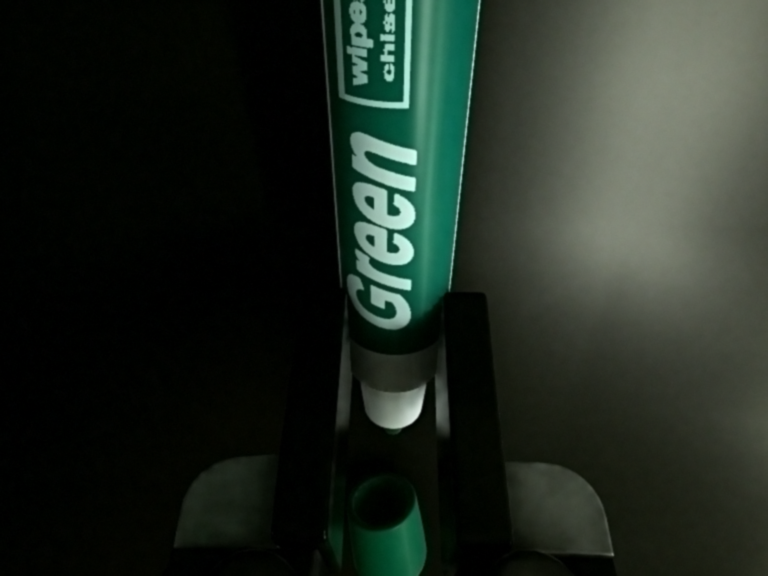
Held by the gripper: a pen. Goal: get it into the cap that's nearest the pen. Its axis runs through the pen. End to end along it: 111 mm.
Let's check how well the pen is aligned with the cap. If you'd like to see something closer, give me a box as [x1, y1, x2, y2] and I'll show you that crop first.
[230, 176, 630, 576]
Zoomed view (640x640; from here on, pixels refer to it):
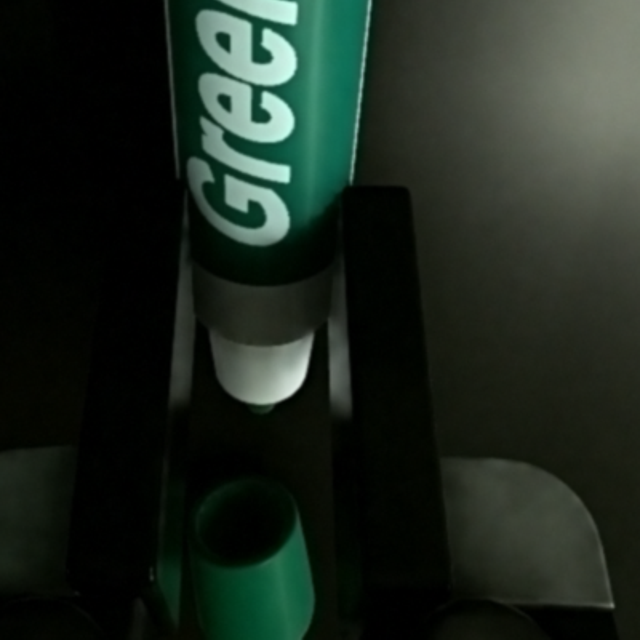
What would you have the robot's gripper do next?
Tilt the pen's rear end 8° left and 8° farther from the camera, pivoting on its leading end. Move the pen 6.1 mm left and 3.2 mm farther from the camera. Then guide it straight in.
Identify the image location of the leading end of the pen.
[260, 404]
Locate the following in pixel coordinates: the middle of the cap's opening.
[241, 518]
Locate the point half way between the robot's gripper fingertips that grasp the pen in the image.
[262, 231]
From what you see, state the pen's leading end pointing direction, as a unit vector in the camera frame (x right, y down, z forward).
[0.00, 0.77, 0.64]
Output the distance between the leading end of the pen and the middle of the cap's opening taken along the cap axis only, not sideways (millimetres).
25.1
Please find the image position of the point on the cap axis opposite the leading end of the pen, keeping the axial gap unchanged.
[210, 398]
